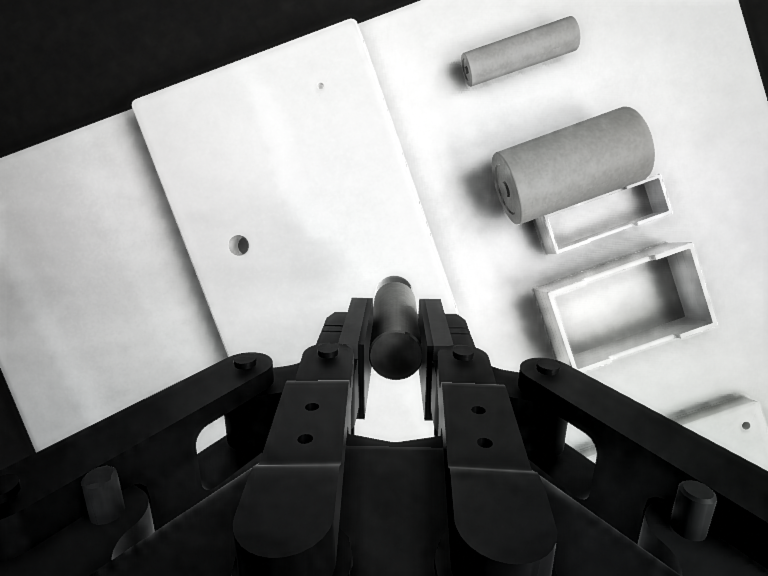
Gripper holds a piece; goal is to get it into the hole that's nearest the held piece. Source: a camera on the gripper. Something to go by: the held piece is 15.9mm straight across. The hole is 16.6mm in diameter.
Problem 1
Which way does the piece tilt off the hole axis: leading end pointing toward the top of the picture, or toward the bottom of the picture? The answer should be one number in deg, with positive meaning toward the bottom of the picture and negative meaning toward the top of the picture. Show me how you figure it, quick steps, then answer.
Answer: Leading end at (394, 301)
30 mm back along its center line: (395, 330)
If it were straight, that would be at (396, 310)
The difference has a component of 20.4 px toward the bottom of the picture
At about 3.04 px/mm, that's 20.4 / 3.04 = 6.7 mm
Its rear end leans asin(6.7 / 30) = 13° that way, so its leading end points toward the top of the picture
Final answer: -13
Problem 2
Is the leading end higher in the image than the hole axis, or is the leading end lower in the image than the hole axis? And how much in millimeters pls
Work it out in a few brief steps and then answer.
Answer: Leading end at (394, 301), hole at (394, 294)
Gap along the axis ≈ 30.3 mm
Pushed straight in, it lands at (393, 294)
Its miss has a component of 0.3 px toward the top of the picture
Scale that way ≈ 2.22 px/mm
Offset = 0.3 / 2.22 = 0.1 mm
Final answer: 0.1 mm higher
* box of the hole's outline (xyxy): [375, 275, 412, 312]
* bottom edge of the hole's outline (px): (394, 313)
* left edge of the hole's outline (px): (375, 294)
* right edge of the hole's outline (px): (413, 294)
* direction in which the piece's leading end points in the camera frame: [0.01, -0.30, 0.95]
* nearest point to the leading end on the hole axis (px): (395, 301)
